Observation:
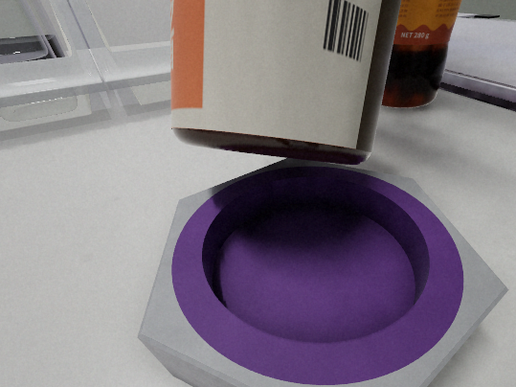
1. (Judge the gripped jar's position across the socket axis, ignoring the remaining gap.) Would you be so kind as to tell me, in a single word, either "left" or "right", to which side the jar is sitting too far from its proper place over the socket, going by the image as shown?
left

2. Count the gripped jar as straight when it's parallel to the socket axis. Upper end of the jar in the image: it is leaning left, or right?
right

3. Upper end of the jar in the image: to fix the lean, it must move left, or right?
left

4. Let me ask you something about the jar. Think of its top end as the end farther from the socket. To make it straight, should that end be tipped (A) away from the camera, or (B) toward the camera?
B

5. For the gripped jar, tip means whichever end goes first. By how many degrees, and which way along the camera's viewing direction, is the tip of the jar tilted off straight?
27° toward the camera

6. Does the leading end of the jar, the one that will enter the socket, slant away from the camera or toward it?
toward

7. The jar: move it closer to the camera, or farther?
Closer

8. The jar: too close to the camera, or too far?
Too far

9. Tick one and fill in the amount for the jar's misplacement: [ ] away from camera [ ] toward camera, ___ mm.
Away from camera, 23.0 mm
